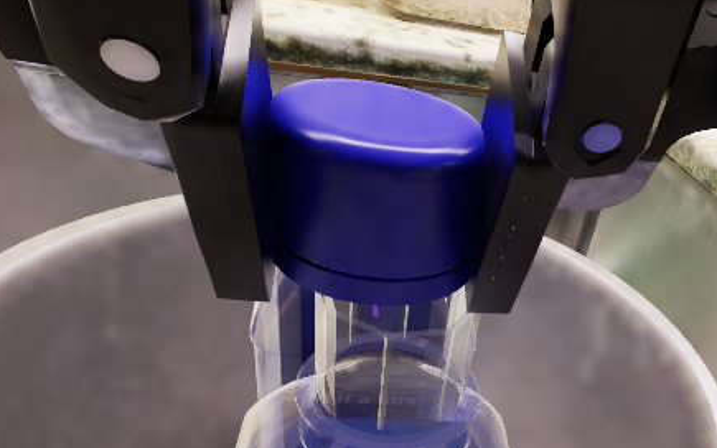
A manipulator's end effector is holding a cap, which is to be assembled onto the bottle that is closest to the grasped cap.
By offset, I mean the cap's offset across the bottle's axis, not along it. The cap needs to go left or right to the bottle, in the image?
Right
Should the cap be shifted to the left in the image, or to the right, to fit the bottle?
It should be shifted to the right.
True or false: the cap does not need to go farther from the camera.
True
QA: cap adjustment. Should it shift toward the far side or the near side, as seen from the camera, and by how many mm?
Near side, 5 mm
